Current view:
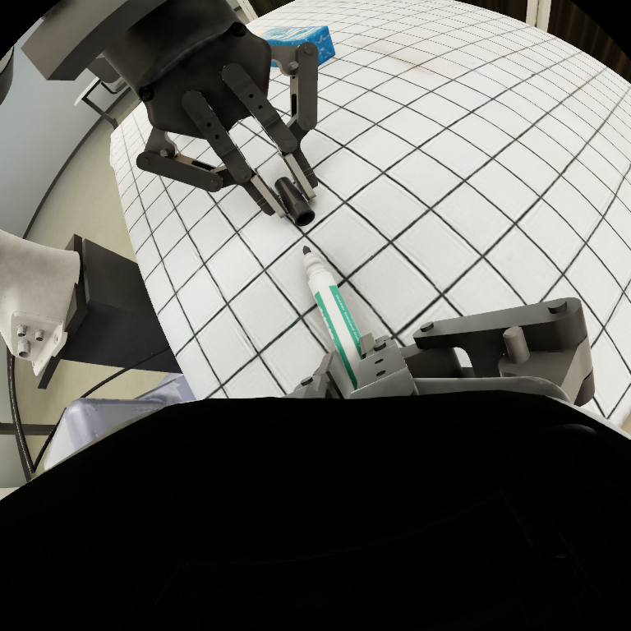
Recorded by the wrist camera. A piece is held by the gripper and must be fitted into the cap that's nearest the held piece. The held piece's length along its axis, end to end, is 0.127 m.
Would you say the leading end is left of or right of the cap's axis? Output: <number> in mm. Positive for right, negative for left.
-10.0

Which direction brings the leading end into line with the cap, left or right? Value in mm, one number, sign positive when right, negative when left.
+10.0

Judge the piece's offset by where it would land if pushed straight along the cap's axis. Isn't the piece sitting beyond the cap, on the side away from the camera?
No

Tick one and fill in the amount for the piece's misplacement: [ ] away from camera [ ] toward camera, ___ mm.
Toward camera, 6.0 mm
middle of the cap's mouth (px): [305, 218]
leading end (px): [304, 246]
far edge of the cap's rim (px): [307, 223]
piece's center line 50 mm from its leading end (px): [335, 313]
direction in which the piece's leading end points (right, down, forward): [-0.37, -0.86, 0.35]
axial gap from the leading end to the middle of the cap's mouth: 23.5 mm
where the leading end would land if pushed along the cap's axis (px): [290, 221]
